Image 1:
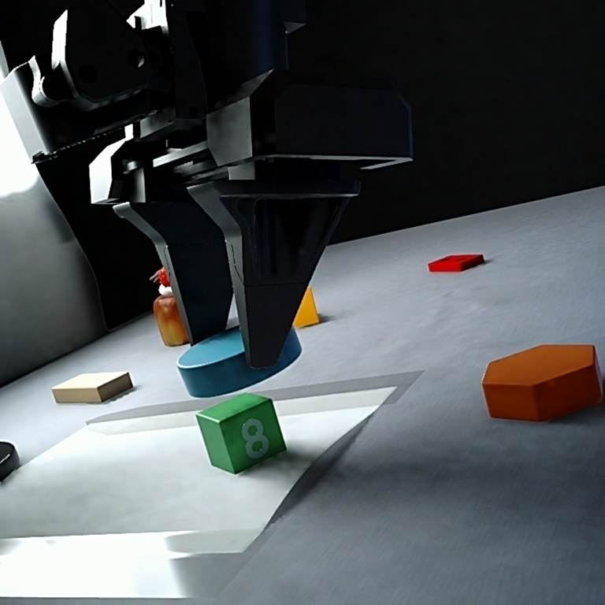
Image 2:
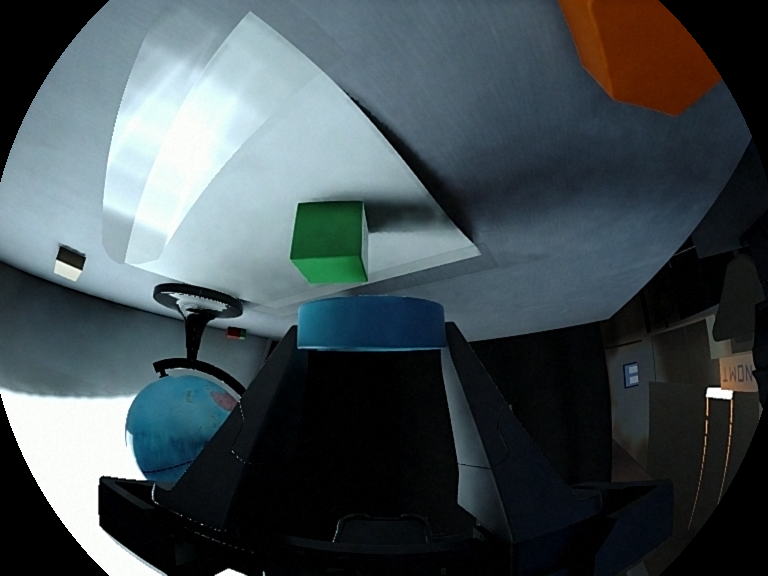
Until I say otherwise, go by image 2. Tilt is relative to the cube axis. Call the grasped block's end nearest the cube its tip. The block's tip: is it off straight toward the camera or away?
Toward, by 4.7°.

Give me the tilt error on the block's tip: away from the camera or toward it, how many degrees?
Toward the camera, 4.7°

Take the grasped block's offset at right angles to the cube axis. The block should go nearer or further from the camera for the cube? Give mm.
Further, 6 mm.

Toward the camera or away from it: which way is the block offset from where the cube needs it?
Toward

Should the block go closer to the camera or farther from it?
Farther

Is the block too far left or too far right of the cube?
right

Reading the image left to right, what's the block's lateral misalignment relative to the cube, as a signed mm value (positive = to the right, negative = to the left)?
+15 mm
